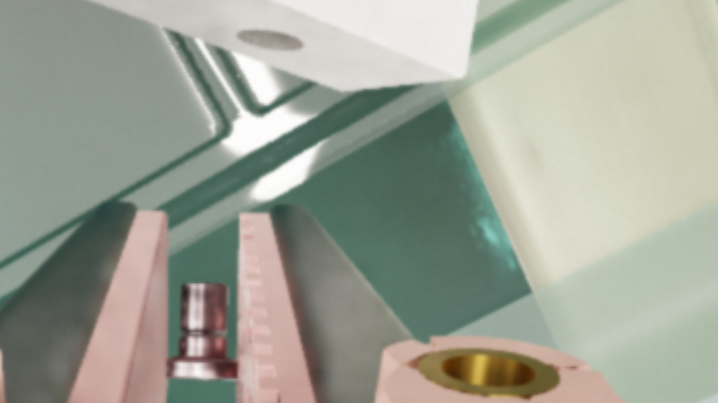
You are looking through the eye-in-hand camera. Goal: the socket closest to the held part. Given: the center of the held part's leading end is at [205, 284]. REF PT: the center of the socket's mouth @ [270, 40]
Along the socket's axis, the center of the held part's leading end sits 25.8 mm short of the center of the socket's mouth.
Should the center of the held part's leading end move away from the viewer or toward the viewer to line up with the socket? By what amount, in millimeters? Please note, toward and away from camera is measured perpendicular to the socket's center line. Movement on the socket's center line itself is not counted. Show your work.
Leading end at [205, 284], socket at [270, 40]
Gap along the axis ≈ 25.8 mm
Pushed straight in, it lands at [240, 44]
Its miss has a component of 8.6 px away from the viewer
Scale that way ≈ 2.55 px/mm
Offset = 8.6 / 2.55 = 3.4 mm
Answer: 3.4 mm toward
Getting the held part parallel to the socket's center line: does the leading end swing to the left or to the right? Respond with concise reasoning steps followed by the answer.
Leading end at [205, 284]
10 mm back along its center line: [202, 376]
If it were straight, that would be at [191, 375]
The difference has a component of 10.8 px to the right
At about 9.21 px/mm, that's 10.8 / 9.21 = 1.2 mm
Its back end leans asin(1.2 / 10) = 7° that way, so its leading end points to the left
Answer: Right
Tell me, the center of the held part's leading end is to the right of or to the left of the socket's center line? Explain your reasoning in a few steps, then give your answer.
Leading end at [205, 284], socket at [270, 40]
Gap along the axis ≈ 25.8 mm
Pushed straight in, it lands at [240, 44]
Its miss has a component of 28.5 px to the left
Scale that way ≈ 9.54 px/mm
Offset = 28.5 / 9.54 = 3.0 mm
Answer: Left
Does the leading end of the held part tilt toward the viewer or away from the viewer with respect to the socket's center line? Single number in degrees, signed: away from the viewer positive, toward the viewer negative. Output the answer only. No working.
4
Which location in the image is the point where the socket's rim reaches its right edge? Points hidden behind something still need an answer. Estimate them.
[304, 45]
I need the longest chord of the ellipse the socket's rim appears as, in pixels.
68
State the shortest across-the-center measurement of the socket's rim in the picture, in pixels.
19
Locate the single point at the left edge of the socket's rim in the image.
[236, 34]
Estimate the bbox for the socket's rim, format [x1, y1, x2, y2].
[236, 29, 303, 50]
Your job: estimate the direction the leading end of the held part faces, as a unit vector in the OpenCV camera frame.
[0.03, -1.00, 0.00]
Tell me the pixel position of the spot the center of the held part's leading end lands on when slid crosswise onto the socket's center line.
[233, 287]
